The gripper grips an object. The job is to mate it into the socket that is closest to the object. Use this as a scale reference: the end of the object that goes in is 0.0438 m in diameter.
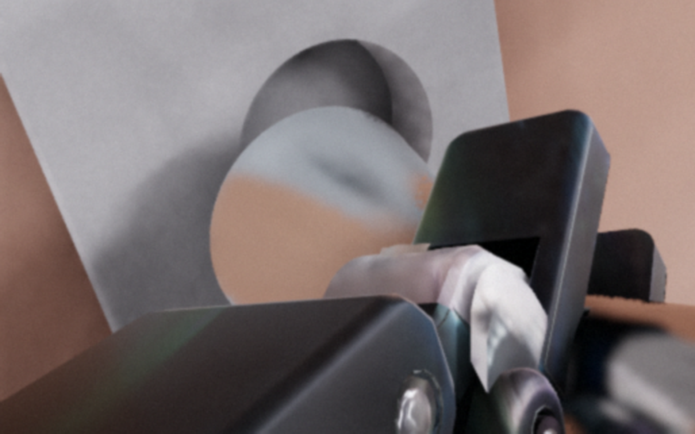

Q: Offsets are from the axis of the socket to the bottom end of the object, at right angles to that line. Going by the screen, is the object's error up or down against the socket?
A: The error is down on the screen.
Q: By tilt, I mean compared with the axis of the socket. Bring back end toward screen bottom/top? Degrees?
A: Toward screen bottom, 3.6°
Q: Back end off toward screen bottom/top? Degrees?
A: Toward screen top, 3.6°
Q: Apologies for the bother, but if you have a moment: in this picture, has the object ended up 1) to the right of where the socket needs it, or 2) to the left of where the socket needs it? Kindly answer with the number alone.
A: 2
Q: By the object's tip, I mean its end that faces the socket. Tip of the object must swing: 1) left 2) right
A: 2
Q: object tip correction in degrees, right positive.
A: 3.1
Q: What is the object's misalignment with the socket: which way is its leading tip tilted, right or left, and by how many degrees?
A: Left, 3.1 degrees
